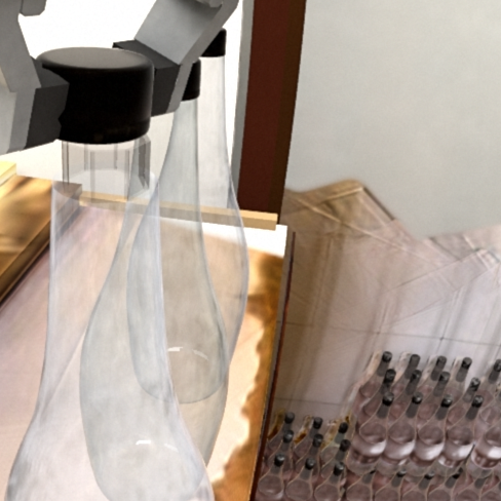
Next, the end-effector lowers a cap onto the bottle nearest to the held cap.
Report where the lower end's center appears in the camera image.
(91, 124)
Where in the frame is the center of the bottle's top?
(104, 136)
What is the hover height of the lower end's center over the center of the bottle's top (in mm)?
4.6 mm
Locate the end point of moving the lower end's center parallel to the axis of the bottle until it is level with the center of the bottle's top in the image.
(91, 141)
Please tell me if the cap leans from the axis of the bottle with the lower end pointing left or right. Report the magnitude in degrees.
left, 2°
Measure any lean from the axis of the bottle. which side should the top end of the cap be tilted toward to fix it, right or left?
left
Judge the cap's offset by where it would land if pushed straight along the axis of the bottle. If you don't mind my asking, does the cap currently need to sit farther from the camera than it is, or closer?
farther
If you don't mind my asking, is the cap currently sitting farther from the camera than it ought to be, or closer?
closer
